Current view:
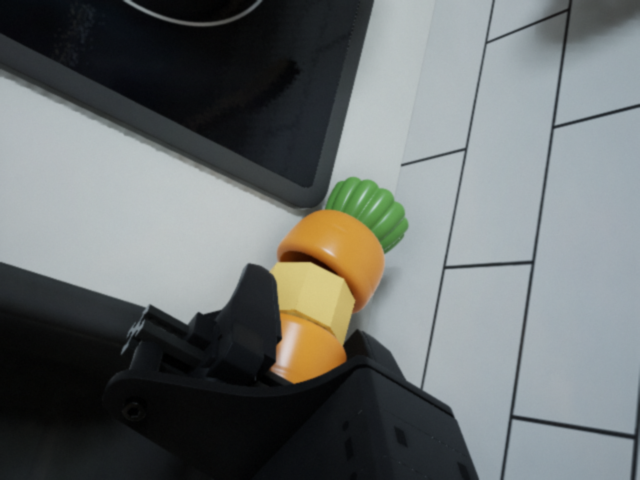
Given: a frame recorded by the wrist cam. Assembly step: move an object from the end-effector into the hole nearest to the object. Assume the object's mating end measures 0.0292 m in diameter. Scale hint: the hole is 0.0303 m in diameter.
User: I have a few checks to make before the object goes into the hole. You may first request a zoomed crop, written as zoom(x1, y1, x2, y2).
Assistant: zoom(160, 210, 390, 440)
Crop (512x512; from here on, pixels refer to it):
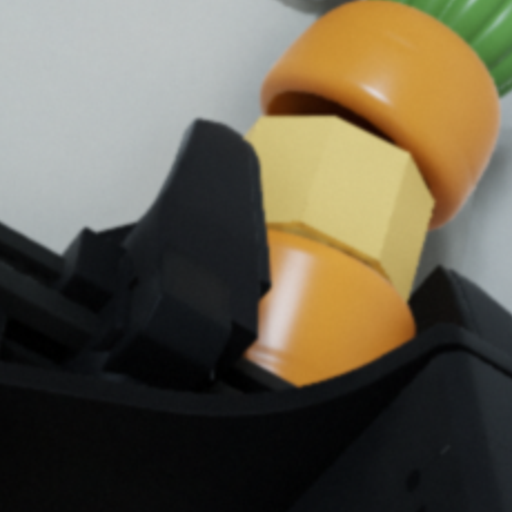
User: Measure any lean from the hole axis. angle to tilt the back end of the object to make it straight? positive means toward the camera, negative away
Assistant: -9°
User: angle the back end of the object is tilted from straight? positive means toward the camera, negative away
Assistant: +9°
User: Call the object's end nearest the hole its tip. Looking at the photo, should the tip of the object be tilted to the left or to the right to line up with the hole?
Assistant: To the right.
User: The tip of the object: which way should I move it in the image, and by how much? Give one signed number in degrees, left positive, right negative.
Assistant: -16°
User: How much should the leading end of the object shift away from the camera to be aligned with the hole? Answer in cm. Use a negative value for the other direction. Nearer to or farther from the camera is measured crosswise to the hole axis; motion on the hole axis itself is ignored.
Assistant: 0.41
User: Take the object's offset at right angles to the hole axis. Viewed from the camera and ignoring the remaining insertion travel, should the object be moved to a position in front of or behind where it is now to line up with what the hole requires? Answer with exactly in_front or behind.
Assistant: behind
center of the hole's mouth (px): x=348, y=160
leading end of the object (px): x=332, y=175
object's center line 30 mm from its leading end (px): x=273, y=354
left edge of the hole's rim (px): x=269, y=100
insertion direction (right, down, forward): [0.54, -0.70, 0.47]
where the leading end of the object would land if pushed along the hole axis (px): x=352, y=148
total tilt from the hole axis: 18°
